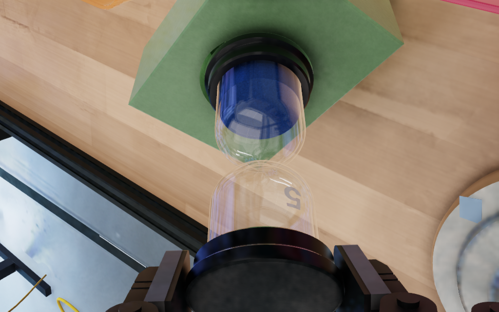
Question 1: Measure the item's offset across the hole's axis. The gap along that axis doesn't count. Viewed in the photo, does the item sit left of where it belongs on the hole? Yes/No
No

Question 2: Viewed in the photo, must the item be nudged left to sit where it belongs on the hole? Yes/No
Yes

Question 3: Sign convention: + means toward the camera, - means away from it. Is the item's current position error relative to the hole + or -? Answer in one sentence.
The error is +.

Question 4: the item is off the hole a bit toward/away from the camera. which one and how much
toward, 6.6 mm
